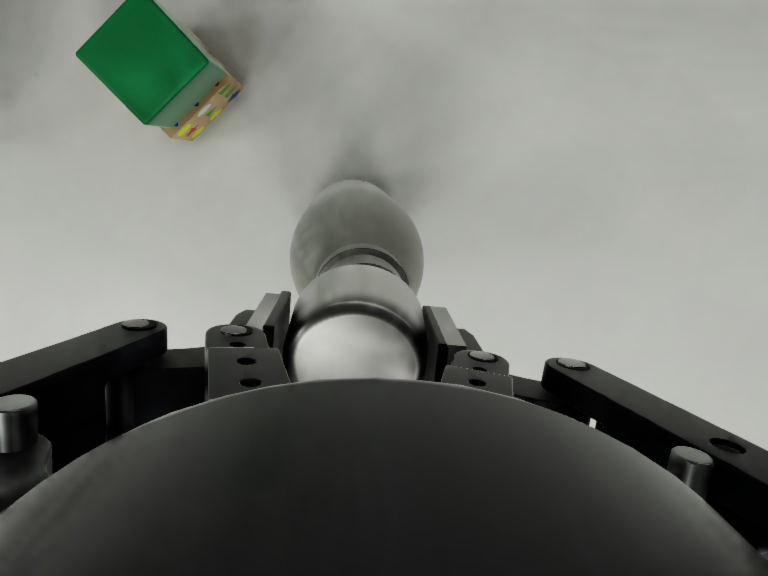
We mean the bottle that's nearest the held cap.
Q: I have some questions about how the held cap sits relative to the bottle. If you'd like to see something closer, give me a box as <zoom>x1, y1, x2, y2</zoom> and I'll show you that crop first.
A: <zoom>240, 160, 500, 420</zoom>
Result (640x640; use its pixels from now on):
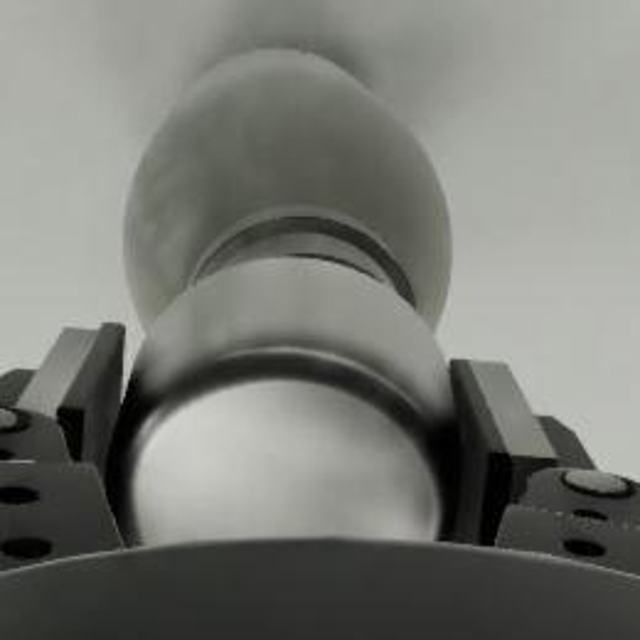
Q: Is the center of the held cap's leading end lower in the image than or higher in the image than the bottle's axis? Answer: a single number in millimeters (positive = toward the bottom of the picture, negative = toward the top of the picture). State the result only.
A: -2
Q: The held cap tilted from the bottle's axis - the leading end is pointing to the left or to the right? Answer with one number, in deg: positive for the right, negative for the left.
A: 3
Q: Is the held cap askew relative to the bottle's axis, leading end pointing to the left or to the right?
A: right
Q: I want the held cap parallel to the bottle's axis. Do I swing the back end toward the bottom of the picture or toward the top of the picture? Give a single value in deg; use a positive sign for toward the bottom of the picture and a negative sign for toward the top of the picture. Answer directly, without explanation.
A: -10
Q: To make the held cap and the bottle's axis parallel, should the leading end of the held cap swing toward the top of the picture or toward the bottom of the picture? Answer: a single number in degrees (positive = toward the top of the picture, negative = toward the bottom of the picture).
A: -10
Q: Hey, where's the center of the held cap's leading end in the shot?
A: x=291, y=402
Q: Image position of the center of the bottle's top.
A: x=304, y=365
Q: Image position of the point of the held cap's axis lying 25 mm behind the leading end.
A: x=285, y=507
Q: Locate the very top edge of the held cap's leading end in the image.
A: x=289, y=252
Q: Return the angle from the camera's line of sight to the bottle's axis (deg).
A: 15 degrees
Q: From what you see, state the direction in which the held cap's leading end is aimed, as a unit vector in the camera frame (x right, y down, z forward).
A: [-0.02, -0.39, 0.92]
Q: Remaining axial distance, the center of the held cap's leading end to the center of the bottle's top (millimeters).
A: Unclear when looking along the axis: about 13 to 35 mm. A look from the side would help.
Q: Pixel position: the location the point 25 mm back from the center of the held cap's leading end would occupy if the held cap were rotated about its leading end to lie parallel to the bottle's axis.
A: x=296, y=468
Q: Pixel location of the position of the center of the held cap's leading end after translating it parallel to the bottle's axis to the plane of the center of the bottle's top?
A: x=287, y=351
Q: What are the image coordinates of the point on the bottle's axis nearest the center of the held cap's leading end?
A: x=311, y=419
